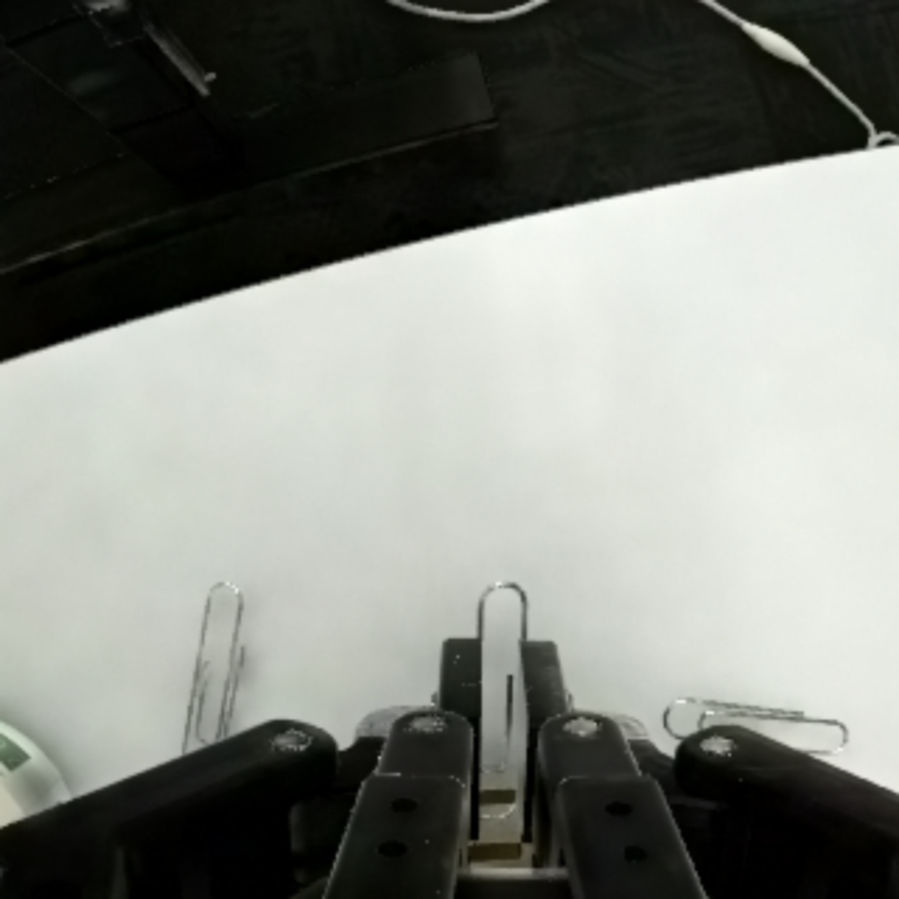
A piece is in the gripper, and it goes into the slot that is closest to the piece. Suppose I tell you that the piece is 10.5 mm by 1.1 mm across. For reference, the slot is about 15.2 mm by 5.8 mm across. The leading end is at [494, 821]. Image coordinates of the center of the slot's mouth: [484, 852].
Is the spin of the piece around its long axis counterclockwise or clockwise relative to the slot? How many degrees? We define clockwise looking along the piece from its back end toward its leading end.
10° counterclockwise
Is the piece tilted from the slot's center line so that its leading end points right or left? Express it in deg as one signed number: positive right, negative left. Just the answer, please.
-4
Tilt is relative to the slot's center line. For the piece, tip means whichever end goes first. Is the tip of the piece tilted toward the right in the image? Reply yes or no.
no
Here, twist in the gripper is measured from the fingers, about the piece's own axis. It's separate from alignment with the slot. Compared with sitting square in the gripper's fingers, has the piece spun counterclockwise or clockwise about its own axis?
counterclockwise
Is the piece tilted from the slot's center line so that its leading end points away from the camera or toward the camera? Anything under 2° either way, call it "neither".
toward
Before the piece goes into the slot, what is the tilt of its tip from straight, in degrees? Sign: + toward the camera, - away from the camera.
+6°
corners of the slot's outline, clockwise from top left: [446, 845], [522, 841], [523, 859], [445, 863]
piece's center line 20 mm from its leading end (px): [496, 730]
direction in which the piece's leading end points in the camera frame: [0.00, 0.98, 0.21]
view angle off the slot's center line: 51°
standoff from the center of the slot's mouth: 7.2 mm
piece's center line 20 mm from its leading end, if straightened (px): [489, 736]
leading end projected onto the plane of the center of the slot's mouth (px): [495, 850]
